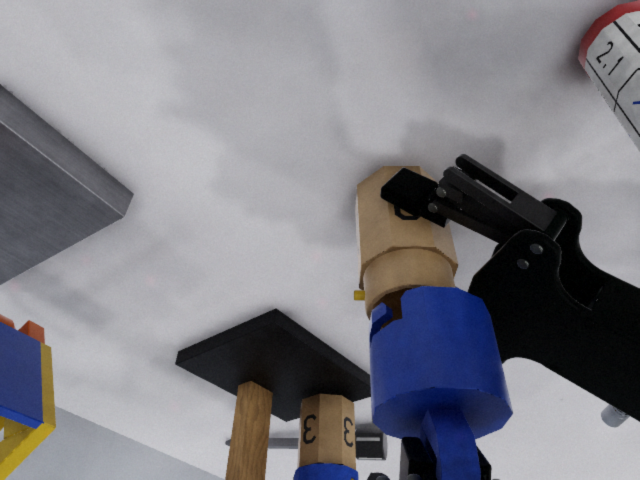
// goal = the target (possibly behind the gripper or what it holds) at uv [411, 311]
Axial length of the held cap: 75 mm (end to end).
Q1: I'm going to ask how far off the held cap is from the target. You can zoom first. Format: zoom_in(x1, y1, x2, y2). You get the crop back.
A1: zoom_in(220, 200, 500, 480)
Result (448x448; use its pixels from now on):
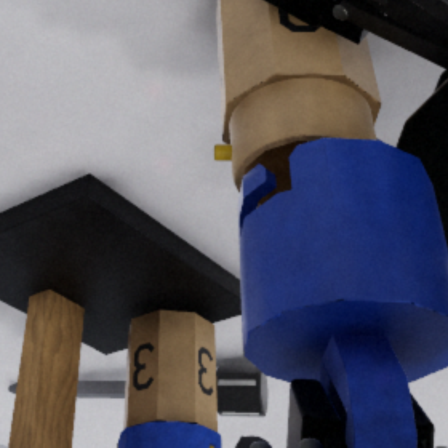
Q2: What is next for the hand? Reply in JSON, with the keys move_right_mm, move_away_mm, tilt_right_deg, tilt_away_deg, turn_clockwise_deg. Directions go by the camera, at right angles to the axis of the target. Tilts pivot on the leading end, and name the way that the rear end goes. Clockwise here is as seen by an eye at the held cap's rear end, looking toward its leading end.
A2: {"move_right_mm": -6.1, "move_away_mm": -1.5, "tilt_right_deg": 1, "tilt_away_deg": 0, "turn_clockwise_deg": 0}
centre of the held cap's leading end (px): (332, 194)
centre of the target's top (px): (306, 178)
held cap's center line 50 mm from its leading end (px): (358, 390)
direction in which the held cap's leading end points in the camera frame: [0.04, -0.74, 0.68]
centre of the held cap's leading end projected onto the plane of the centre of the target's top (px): (330, 179)
